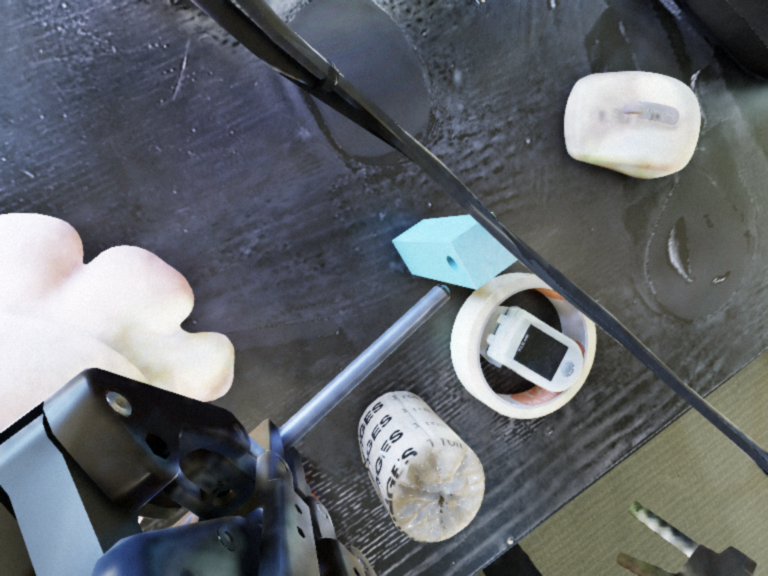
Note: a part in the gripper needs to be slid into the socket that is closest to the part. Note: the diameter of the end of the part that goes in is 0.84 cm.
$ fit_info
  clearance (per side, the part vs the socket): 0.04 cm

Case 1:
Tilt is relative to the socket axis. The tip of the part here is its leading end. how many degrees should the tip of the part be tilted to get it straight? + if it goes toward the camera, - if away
+6.5°
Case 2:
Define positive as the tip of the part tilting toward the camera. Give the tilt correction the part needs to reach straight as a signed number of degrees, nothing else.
6.5
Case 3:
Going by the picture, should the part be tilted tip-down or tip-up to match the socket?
tip-down
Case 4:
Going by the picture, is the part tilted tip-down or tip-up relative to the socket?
tip-up
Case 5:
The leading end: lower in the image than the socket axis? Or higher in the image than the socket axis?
Lower
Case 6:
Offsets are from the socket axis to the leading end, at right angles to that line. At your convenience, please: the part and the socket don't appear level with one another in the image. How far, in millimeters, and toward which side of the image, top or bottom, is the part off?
Toward the bottom, 7 mm
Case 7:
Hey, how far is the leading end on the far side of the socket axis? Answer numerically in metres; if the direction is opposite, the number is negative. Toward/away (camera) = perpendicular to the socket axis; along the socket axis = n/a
-0.003
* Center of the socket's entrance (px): (452, 264)
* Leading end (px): (446, 288)
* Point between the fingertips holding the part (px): (263, 452)
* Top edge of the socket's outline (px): (446, 256)
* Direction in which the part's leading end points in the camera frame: [0.72, -0.63, 0.29]
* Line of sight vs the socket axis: 70.9°
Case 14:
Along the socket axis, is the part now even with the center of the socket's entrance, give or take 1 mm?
No
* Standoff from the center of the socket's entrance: 0.010 m
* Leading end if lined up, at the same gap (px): (435, 275)
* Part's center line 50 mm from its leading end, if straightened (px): (355, 353)
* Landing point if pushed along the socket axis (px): (464, 275)
